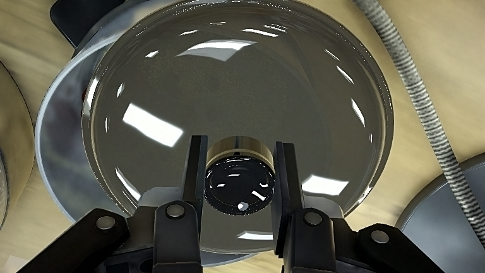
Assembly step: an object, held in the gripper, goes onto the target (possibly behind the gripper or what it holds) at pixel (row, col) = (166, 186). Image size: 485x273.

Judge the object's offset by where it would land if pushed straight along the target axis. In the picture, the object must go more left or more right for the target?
More left

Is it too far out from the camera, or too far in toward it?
Too far in toward the camera, 16.3 mm.
